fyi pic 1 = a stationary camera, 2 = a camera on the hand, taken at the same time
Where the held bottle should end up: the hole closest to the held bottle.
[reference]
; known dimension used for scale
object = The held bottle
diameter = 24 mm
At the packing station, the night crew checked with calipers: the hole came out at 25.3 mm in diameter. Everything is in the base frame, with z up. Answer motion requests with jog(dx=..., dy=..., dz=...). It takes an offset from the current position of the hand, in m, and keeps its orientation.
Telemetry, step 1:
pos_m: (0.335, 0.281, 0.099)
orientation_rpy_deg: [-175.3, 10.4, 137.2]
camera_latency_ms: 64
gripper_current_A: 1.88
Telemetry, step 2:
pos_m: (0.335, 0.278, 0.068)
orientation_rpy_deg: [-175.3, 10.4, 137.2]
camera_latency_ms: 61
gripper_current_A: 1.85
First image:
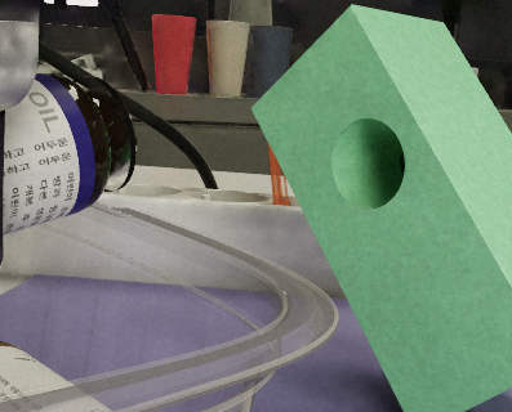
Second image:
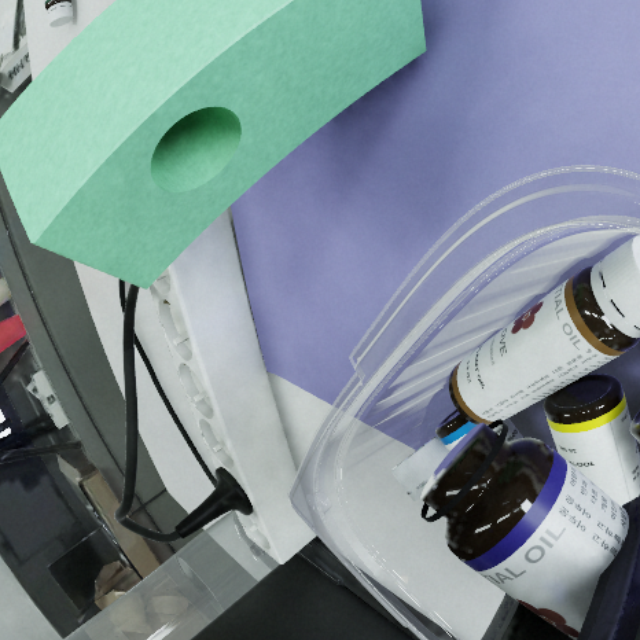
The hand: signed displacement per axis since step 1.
(0.000, -0.003, -0.031)
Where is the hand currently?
(0.335, 0.278, 0.068)
